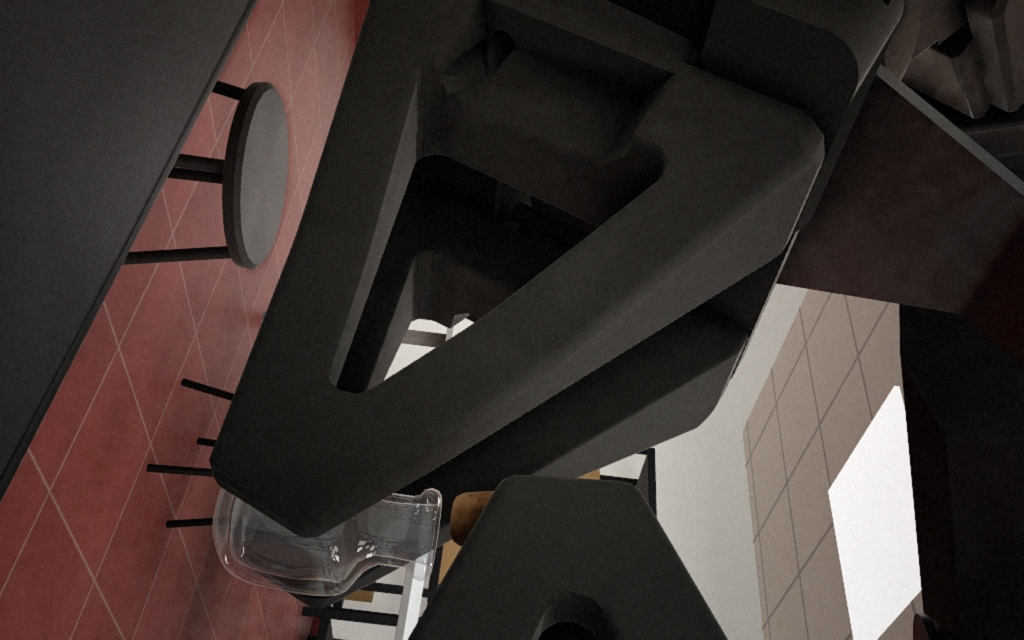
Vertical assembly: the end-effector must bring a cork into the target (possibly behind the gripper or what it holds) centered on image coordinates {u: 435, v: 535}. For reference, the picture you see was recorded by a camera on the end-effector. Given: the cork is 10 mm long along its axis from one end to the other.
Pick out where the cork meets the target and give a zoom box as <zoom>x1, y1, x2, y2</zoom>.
<zoom>330, 400, 540, 610</zoom>
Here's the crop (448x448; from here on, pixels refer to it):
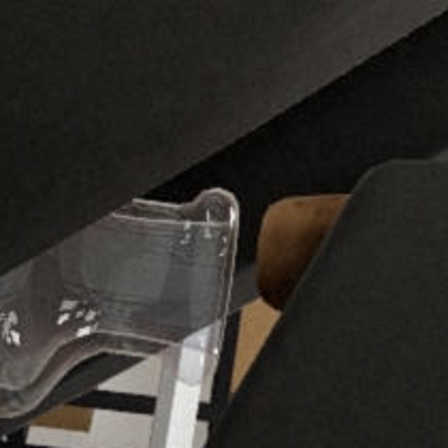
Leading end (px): (263, 251)
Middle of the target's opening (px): (224, 288)
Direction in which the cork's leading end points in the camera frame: [-0.97, -0.06, 0.22]
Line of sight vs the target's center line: 88°
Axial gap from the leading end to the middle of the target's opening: 2 mm
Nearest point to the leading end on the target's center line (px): (261, 293)
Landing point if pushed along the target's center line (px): (223, 246)
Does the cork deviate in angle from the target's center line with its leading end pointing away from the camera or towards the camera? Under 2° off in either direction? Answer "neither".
Away
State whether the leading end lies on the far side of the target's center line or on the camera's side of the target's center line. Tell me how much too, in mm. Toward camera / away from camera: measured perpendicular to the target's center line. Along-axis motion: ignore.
Unclear from this view: probably between 10 mm to the camera's side and 3 mm to the far side. A closer look or another angle would help.
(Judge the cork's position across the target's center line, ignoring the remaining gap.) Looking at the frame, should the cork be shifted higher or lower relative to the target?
Lower
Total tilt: 14°
